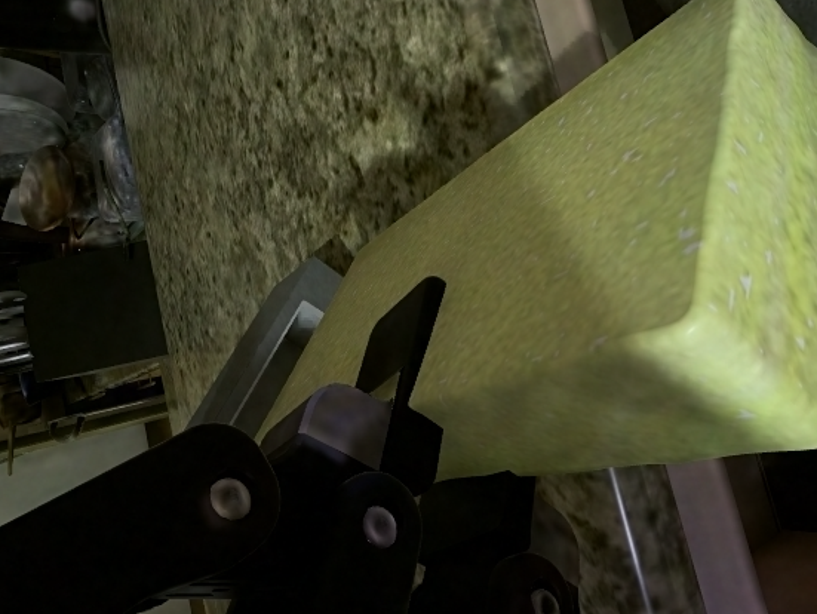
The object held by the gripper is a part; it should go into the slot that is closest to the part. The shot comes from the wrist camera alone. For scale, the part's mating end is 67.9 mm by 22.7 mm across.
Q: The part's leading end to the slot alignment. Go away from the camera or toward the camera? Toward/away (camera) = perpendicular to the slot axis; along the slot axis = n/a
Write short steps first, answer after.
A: Leading end at (339, 366), slot at (288, 388)
Gap along the axis ≈ 102.1 mm
Pushed straight in, it lands at (219, 419)
Its miss has a component of 76.2 px toward the camera
Scale that way ≈ 2.38 px/mm
Offset = 76.2 / 2.38 = 32.0 mm
Final answer: Away
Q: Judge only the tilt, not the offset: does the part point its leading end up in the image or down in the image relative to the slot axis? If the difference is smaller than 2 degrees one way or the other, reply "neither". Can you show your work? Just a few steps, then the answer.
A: Leading end at (339, 366)
50 mm back along its center line: (453, 313)
If it were straight, that would be at (454, 315)
The difference has a component of 2.6 px up in the image
At about 5.02 px/mm, that's 2.6 / 5.02 = 0.5 mm
Its tail end leans asin(0.5 / 50) = 1° that way, so its leading end points down in the image
Final answer: neither
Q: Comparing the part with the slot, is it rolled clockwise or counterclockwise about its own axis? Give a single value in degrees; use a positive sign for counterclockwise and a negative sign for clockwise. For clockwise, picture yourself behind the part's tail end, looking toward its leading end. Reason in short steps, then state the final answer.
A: Across its leading end, its midline runs from (305, 343) to (372, 388)
Matched to the slot, that would run from (305, 343) to (372, 388)
So it's rolled about 0°
Final answer: 0
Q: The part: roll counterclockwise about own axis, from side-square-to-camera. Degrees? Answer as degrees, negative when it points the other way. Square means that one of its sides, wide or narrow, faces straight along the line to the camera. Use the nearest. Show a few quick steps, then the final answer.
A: Across its leading end, its midline runs from (305, 343) to (372, 388)
Square to the camera, that would run from (322, 328) to (356, 405)
So it's rolled about 35° counterclockwise
Final answer: 35
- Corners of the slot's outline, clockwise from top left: (302, 305), (347, 337), (273, 482), (217, 449)
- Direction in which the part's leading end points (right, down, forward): [-0.53, 0.34, 0.78]
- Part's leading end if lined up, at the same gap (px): (426, 327)
